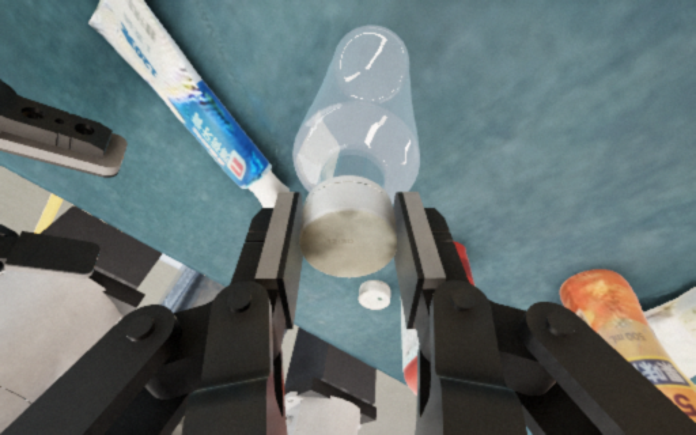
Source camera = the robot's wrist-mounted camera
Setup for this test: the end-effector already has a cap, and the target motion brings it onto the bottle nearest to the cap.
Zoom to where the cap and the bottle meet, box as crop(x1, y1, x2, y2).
crop(270, 130, 410, 270)
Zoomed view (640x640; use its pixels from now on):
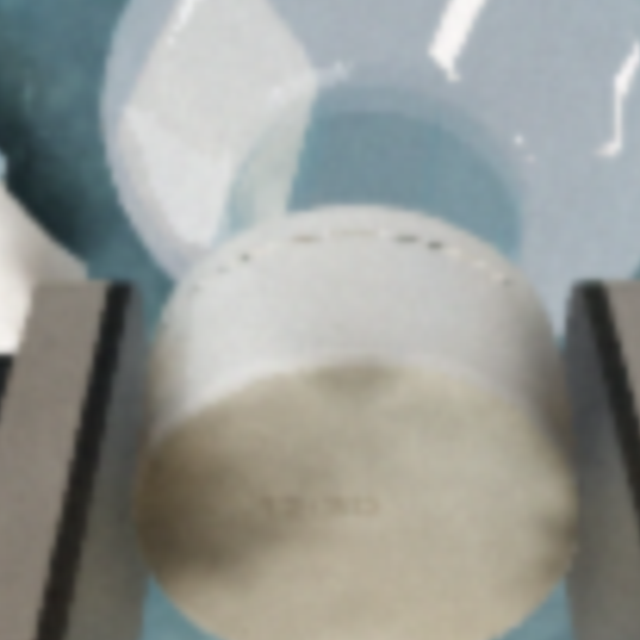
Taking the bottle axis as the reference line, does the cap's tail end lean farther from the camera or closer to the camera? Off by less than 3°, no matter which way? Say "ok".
ok
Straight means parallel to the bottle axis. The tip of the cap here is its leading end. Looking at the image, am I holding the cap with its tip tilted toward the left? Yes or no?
Yes
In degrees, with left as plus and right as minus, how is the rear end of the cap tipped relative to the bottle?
-7°
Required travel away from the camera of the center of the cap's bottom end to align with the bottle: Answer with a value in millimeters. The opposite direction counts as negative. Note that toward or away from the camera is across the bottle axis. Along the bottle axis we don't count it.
0.2
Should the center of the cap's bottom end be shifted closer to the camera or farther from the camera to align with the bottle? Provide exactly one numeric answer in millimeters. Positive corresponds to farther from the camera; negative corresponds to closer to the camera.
0.2
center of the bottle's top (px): [358, 327]
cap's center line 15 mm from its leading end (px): [356, 511]
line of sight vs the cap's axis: 40°
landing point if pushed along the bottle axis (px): [362, 326]
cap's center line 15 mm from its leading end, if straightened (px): [331, 508]
